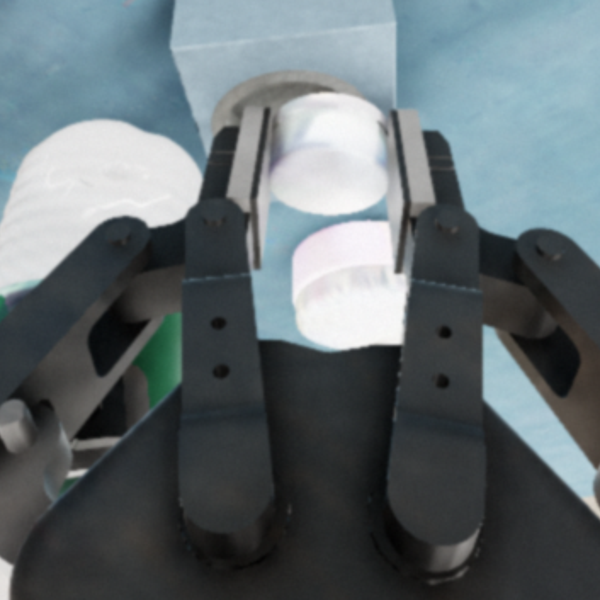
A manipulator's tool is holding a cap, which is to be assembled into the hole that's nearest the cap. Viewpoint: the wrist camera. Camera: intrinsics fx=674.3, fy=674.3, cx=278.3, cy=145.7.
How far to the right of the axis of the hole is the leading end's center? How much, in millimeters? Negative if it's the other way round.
10.0
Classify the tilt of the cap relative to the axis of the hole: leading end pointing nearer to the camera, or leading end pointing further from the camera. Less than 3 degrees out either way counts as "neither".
neither
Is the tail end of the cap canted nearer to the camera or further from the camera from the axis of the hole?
Further
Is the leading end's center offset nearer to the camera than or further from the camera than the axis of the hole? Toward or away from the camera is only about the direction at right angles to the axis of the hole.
Nearer
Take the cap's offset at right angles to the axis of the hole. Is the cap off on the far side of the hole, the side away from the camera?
No
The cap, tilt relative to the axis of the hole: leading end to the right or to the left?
Right
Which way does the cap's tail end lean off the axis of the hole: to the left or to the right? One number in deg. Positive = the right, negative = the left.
-5.6
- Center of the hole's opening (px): (292,126)
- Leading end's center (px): (329,126)
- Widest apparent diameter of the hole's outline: 131 px
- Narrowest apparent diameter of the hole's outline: 84 px
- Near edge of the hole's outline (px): (287,80)
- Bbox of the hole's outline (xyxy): [226, 81, 357, 166]
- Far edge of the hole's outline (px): (296,166)
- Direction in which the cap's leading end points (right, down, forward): [0.07, -0.80, 0.60]
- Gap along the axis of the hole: 3.5 mm
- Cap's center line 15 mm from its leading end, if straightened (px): (334,171)
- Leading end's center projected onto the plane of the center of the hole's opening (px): (328,116)
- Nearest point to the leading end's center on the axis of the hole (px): (292,136)
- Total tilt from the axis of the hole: 5.9 degrees
